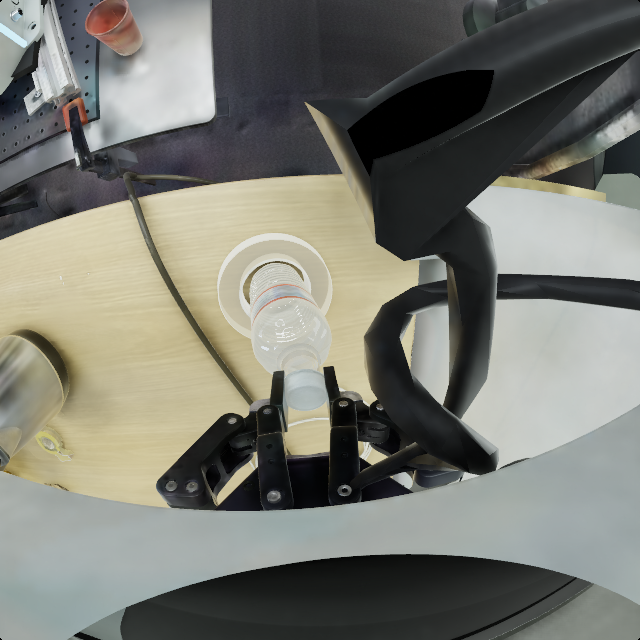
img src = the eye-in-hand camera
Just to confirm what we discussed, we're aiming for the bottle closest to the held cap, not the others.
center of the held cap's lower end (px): (304, 384)
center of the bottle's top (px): (301, 372)
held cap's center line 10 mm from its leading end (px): (305, 396)
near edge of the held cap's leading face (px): (299, 369)
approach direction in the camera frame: [-0.22, -0.39, 0.89]
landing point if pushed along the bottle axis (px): (301, 375)
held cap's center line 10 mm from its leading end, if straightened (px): (307, 393)
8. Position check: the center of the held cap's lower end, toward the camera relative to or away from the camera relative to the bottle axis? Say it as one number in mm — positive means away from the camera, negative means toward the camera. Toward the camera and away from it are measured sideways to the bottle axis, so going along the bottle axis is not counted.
2.2
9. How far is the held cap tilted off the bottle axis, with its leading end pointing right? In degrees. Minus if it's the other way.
9
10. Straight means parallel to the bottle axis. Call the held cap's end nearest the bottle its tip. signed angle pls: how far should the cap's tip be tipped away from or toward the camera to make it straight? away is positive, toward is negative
+13°
